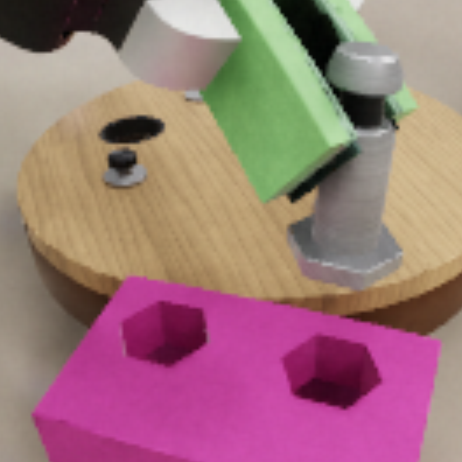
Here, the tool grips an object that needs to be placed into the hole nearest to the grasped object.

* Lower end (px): (342, 258)
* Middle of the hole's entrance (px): (331, 369)
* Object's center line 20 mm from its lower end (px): (355, 162)
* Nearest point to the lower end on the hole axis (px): (341, 258)
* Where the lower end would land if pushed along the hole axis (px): (331, 370)

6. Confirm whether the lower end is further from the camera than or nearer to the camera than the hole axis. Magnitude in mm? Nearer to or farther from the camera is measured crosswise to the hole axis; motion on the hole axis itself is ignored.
0.2 mm nearer

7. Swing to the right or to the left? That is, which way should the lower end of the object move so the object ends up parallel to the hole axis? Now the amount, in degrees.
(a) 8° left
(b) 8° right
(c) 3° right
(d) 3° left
c
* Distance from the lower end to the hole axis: 0.2 mm
